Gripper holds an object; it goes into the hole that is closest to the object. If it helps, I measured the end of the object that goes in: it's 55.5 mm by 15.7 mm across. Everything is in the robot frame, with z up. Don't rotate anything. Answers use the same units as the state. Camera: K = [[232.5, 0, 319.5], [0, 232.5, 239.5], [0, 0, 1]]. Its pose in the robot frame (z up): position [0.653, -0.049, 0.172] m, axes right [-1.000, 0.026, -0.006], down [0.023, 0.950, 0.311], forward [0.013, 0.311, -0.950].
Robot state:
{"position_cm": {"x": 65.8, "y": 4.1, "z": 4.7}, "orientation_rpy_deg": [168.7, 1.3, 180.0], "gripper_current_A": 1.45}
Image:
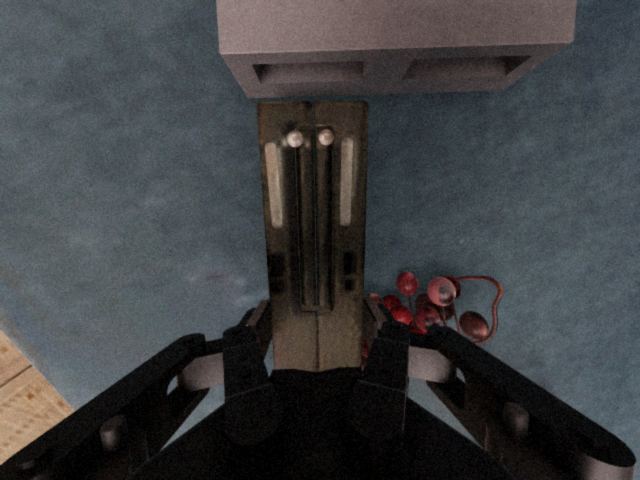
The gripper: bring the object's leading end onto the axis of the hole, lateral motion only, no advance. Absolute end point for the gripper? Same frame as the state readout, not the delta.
{"x": 65.9, "y": 4.1, "z": 4.7}

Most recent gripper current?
1.45 A
